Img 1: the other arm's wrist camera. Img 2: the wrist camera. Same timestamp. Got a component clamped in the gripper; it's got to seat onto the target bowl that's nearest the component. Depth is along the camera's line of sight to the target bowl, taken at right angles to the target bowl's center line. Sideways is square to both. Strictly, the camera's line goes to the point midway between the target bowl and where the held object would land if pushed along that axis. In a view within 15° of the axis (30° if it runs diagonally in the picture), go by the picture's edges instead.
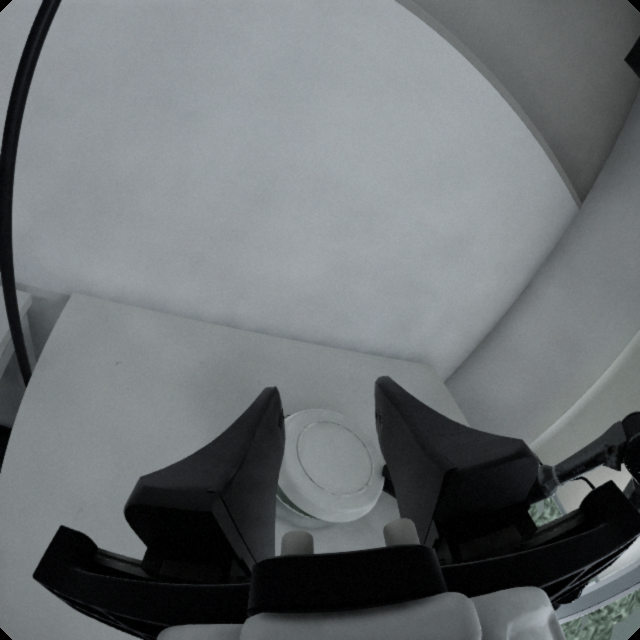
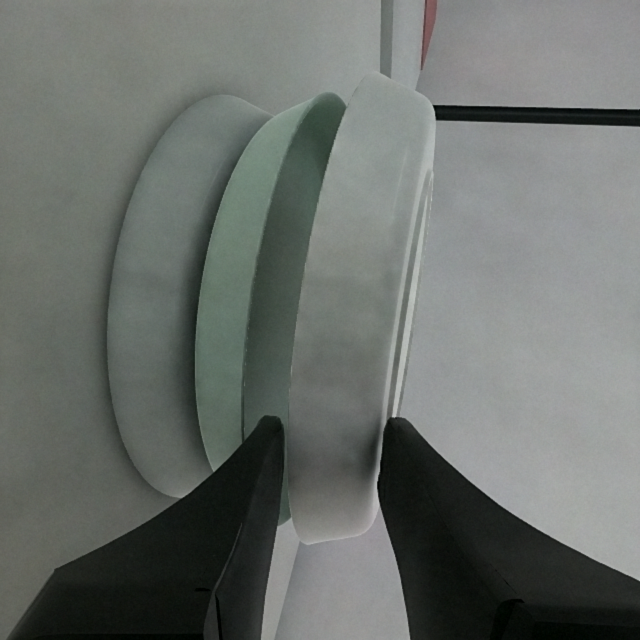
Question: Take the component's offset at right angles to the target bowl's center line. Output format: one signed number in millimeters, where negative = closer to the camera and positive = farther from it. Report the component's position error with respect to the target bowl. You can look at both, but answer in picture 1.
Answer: -1

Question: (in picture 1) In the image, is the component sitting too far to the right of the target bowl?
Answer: Yes

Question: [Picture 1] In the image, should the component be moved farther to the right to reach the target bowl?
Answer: No

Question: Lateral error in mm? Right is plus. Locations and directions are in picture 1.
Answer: 9 mm
